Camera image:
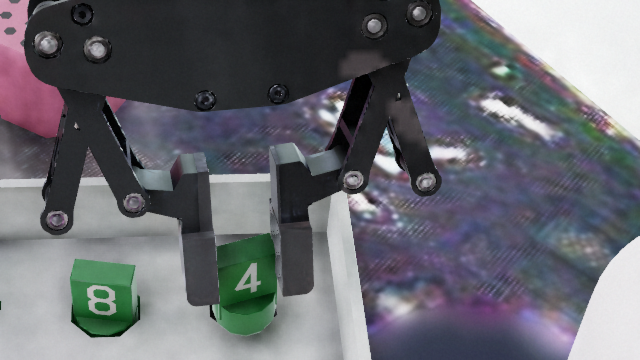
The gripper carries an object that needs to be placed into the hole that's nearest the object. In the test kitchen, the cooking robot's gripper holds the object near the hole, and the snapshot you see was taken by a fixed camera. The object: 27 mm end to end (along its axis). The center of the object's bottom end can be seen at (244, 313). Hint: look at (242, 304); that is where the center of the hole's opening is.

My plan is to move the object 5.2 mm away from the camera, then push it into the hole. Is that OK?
No. Tilt the object's upper end 2 degrees right, pivoting on its lower end. Then make that move, and push it straight in.
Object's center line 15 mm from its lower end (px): (244, 279)
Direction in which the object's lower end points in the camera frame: [-0.04, 0.65, 0.76]
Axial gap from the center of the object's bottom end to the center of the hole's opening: 3.3 mm
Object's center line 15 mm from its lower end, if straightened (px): (246, 278)
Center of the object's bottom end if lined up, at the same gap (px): (243, 297)
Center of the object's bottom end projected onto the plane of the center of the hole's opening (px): (244, 320)
